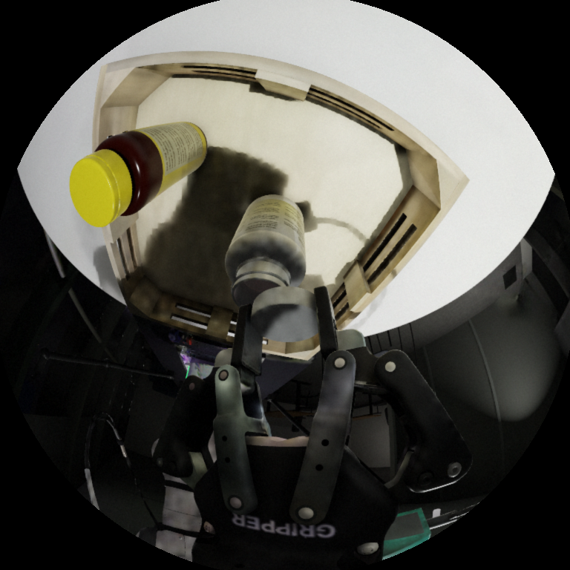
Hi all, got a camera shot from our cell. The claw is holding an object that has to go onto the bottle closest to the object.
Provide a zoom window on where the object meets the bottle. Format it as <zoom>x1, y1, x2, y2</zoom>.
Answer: <zoom>190, 210, 370, 390</zoom>
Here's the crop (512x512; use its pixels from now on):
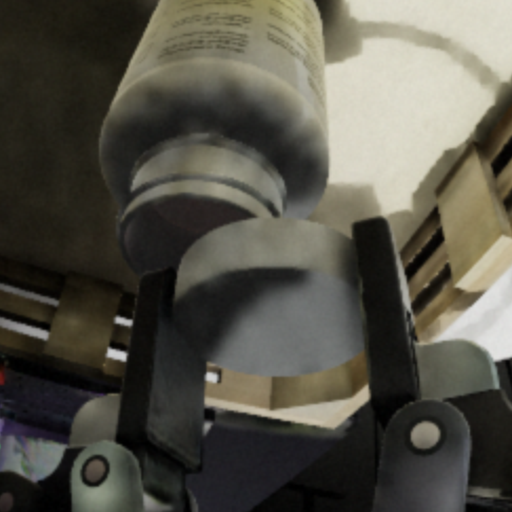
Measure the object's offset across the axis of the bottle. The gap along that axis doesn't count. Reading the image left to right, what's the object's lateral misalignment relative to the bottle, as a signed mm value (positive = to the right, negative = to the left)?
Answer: +17.0 mm
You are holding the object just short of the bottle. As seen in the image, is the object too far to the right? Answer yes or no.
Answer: Yes
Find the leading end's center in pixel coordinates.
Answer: [276, 284]
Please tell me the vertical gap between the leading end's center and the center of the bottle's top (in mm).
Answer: 6.1 mm
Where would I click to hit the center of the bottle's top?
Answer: [197, 253]
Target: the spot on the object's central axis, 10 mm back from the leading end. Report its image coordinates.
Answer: [275, 325]
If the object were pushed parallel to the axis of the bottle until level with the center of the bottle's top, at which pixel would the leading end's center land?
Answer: [277, 261]
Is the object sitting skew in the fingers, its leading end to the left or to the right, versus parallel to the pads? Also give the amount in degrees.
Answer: right, 1.2 deg
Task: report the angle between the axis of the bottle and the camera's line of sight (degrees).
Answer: 50.5 deg
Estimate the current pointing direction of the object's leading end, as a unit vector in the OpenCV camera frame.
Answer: [0.03, -0.72, 0.69]
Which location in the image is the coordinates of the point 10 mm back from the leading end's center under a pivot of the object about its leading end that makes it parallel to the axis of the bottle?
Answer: [274, 325]
